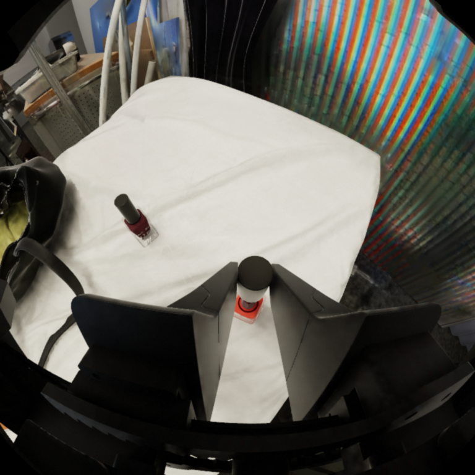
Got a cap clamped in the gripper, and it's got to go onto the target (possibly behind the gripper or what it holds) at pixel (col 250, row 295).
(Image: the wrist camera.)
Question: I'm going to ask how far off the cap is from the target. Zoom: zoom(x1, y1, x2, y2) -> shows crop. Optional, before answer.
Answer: zoom(200, 240, 300, 340)
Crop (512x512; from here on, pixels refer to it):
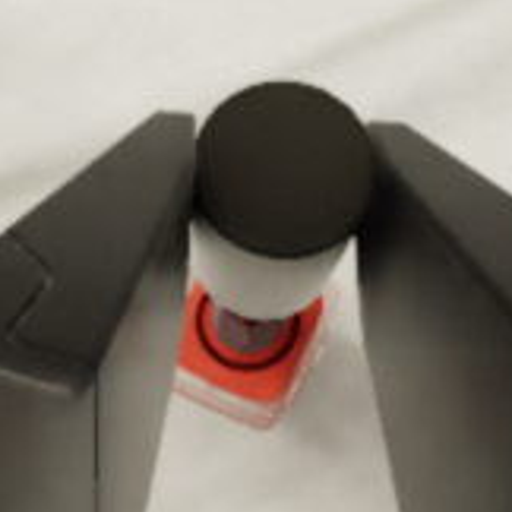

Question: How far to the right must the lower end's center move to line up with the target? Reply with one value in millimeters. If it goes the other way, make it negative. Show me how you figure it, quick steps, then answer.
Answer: Lower end at x=264, y=251, target at x=257, y=284
Gap along the axis ≈ 31.0 mm
Pushed straight on, it lands at x=251, y=299
Its miss has a component of 5.9 px to the left
Scale that way ≈ 6.83 px/mm
Offset = 5.9 / 6.83 = 0.9 mm
Answer: 0.9

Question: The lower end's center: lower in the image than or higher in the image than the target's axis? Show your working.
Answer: Lower end at x=264, y=251, target at x=257, y=284
Gap along the axis ≈ 31.0 mm
Pushed straight on, it lands at x=251, y=299
Its miss has a component of 14.4 px toward the bottom of the picture
Scale that way ≈ 6.63 px/mm
Offset = 14.4 / 6.63 = 2.2 mm
Answer: Lower

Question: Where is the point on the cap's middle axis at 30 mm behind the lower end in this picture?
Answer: x=281, y=180

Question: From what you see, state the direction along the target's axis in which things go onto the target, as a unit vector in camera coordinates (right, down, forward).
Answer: [0.00, 0.46, 0.89]

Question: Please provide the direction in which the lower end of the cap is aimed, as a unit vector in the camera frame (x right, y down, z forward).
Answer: [0.01, 0.45, 0.89]

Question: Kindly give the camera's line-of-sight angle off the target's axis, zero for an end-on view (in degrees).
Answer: 12°

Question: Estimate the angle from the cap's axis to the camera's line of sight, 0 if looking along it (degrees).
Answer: 13°

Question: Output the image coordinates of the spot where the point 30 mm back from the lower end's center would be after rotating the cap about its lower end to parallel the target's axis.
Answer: x=282, y=177

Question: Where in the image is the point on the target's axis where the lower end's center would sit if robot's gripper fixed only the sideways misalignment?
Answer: x=270, y=233
